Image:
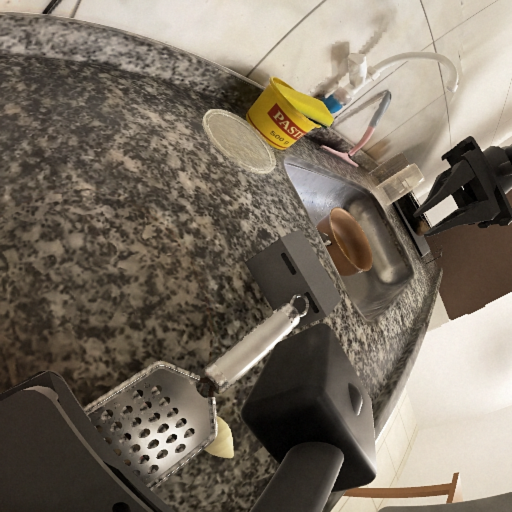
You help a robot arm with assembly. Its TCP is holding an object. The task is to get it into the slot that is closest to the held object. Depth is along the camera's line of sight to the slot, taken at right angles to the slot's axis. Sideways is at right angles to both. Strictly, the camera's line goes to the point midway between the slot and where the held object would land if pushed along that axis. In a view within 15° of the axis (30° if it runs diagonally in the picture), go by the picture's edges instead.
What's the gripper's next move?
Swing the object's tail end 8° to the near side, pivoting on its leading end. Shift the object 5.7 mm toward the bottom of the picture. Then slide it straight in.

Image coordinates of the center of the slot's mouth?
(311, 302)

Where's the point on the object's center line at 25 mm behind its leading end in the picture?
(291, 313)

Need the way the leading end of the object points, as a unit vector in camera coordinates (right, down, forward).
[0.64, -0.37, 0.67]

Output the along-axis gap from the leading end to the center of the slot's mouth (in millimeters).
0.2

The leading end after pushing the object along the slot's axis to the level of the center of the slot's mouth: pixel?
(307, 298)

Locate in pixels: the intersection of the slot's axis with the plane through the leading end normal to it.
(311, 302)
